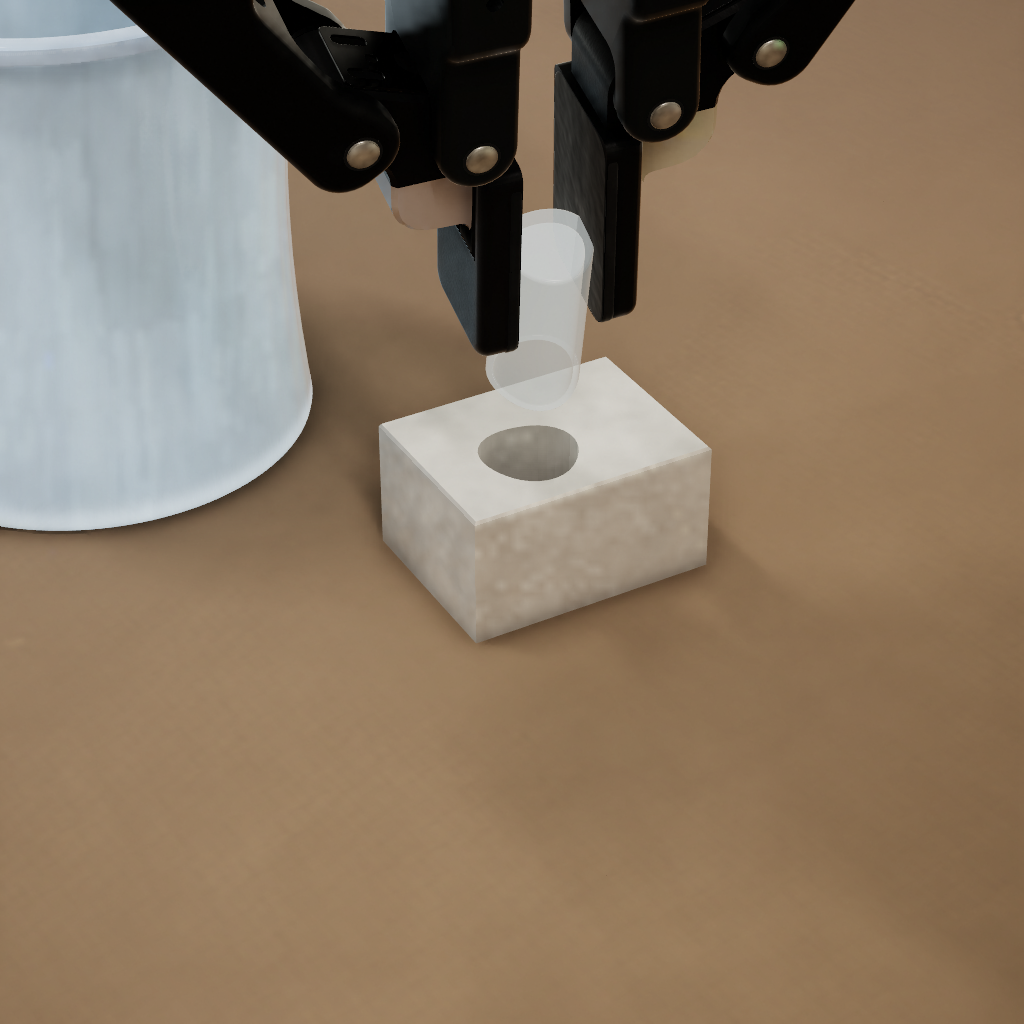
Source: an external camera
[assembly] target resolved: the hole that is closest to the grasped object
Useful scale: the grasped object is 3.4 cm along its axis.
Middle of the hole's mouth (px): (530, 452)
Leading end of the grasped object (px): (534, 371)
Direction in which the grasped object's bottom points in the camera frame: [-0.06, 0.54, 0.84]
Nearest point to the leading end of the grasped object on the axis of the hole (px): (530, 371)
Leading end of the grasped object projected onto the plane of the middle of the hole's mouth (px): (534, 452)
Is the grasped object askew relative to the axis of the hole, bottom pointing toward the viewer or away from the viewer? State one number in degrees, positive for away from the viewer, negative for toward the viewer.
23
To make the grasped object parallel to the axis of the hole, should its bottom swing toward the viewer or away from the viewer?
Toward
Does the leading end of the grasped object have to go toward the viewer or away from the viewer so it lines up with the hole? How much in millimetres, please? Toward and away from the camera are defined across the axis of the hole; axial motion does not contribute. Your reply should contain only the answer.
0.1 mm away
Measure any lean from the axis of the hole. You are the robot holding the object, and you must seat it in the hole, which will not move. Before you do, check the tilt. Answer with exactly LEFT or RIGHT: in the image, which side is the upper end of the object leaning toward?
RIGHT
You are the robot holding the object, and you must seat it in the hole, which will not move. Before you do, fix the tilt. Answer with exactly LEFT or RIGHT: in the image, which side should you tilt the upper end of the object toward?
LEFT
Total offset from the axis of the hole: 0.7 mm
